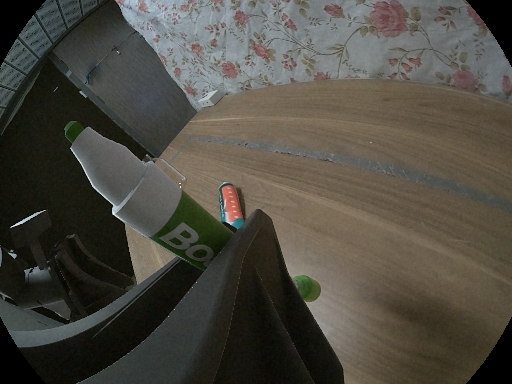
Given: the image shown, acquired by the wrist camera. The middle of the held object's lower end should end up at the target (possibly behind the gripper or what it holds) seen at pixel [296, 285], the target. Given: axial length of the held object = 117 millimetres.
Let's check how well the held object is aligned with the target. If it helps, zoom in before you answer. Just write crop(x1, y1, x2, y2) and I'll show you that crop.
crop(250, 220, 350, 320)
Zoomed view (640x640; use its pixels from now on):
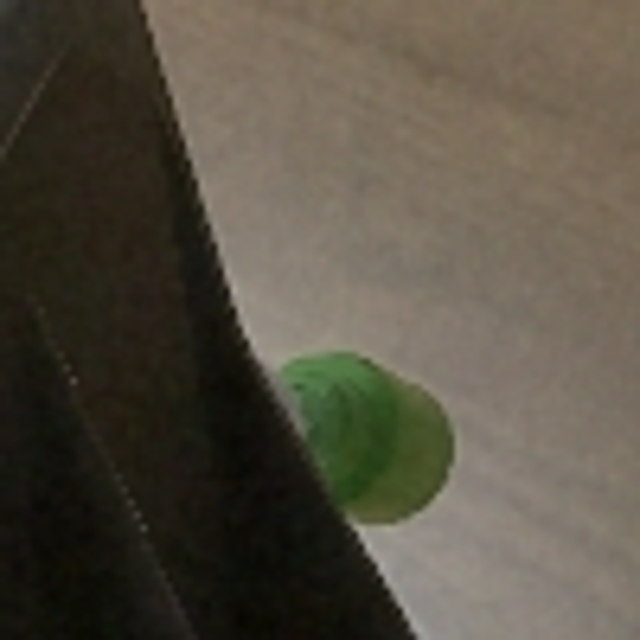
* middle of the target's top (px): (296, 421)
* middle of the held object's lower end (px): (215, 446)
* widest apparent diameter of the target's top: 111 px
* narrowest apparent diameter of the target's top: 100 px
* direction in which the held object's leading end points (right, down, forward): [0.52, 0.61, 0.60]
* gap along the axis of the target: 10.9 mm
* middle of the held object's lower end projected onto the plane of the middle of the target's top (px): (262, 460)
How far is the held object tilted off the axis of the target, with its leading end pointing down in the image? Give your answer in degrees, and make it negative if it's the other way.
5
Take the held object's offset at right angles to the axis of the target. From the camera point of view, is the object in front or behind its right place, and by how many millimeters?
Behind, 1.8 mm
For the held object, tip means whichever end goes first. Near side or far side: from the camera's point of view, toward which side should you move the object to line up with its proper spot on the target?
Near side
